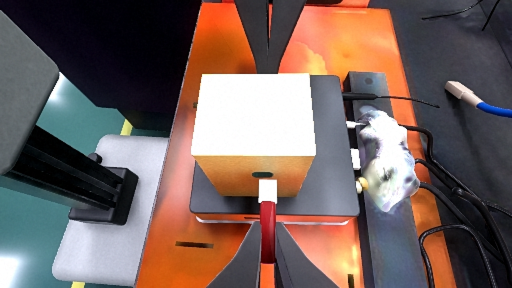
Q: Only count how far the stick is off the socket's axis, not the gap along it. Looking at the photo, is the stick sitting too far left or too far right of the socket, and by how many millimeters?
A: Too far right, 2 mm
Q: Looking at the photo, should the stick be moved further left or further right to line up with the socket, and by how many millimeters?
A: Further left, 2 mm
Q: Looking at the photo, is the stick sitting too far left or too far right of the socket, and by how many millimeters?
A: Too far right, 2 mm
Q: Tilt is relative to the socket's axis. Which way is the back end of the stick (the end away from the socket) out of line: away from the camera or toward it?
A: Away from the camera
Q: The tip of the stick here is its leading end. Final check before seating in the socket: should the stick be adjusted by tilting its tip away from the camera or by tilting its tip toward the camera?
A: It should be adjusted by tilting its tip 4° away from the camera.
